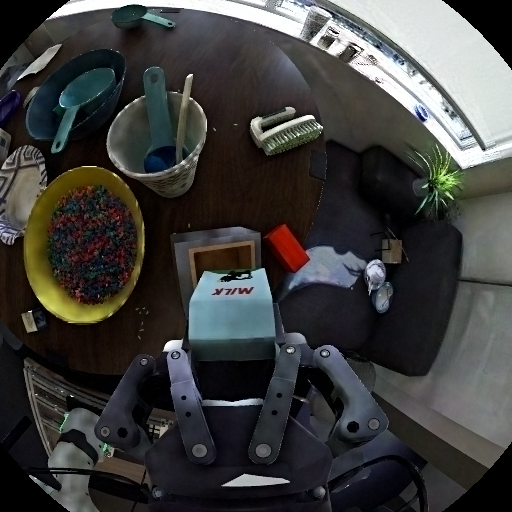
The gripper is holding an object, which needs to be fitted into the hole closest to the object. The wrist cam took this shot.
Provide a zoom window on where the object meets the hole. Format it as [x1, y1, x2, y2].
[140, 210, 310, 380]
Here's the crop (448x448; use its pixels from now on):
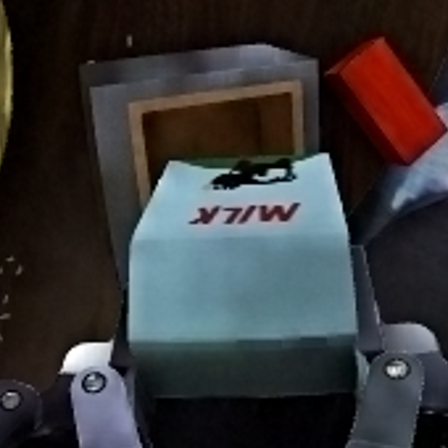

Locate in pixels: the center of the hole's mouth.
(225, 175)

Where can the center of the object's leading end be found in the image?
(254, 227)

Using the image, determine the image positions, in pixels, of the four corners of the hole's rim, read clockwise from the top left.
(141, 112), (292, 91), (297, 227), (159, 258)

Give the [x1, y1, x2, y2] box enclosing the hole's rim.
[141, 91, 297, 258]

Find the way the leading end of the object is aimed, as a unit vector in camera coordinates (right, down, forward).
[-0.05, -0.28, 0.96]

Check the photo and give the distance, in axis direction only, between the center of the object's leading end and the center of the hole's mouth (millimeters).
29.8

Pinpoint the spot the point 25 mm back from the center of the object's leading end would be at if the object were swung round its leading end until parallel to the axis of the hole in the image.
(285, 260)

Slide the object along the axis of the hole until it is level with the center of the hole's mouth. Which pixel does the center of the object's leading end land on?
(225, 196)

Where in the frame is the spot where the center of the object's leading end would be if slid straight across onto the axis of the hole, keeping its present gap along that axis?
(254, 203)

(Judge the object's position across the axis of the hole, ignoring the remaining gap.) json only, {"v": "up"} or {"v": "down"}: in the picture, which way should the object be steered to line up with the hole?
{"v": "up"}

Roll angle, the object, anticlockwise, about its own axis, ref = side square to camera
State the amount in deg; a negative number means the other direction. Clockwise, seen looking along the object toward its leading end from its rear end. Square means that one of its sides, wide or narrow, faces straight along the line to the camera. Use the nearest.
7

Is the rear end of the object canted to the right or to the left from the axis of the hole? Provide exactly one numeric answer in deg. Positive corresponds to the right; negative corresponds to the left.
-23
